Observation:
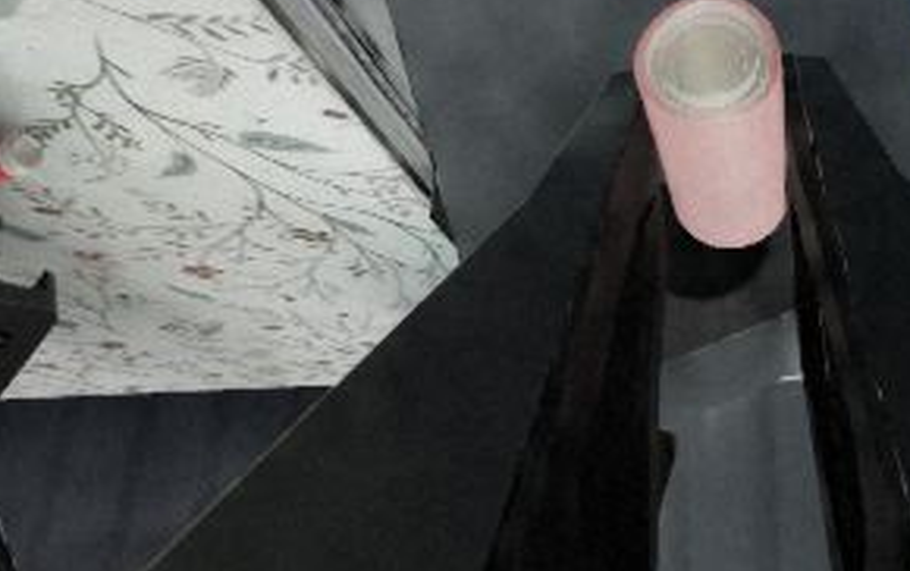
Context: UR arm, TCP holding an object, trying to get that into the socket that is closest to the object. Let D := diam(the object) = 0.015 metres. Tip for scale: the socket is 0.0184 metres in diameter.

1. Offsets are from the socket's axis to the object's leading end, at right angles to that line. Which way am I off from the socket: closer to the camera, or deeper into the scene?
Deeper into the scene.
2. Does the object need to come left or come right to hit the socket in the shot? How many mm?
Left, 5 mm
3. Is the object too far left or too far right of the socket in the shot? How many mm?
Right, 5 mm
